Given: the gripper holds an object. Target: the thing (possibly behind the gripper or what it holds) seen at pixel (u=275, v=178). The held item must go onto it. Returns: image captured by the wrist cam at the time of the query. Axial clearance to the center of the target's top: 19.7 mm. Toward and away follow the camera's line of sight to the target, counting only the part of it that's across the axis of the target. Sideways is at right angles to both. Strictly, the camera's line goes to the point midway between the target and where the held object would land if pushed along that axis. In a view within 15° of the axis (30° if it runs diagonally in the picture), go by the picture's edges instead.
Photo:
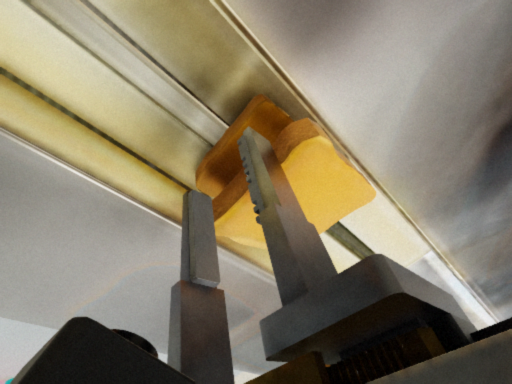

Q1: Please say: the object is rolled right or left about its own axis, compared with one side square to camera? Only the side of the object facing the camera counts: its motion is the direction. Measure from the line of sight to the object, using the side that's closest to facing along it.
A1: left
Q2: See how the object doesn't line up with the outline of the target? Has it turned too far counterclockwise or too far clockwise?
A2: clockwise
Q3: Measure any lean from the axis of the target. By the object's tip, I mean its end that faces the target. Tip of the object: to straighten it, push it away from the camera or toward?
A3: Away
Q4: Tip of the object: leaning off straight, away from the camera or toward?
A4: Toward
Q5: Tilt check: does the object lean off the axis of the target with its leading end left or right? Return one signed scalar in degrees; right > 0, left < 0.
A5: -1
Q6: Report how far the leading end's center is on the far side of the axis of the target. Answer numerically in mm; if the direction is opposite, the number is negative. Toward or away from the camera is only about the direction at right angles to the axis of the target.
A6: -0.4
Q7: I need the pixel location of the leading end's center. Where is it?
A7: x=289, y=193
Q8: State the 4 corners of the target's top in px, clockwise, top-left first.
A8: x=263, y=95, x=352, y=171, x=283, y=236, x=189, y=186
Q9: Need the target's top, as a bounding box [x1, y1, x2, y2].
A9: [189, 95, 352, 236]
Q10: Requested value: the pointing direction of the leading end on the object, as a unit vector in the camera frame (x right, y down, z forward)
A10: [-0.34, -0.76, 0.55]
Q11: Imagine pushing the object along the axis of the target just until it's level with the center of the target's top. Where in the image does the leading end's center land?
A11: x=280, y=175
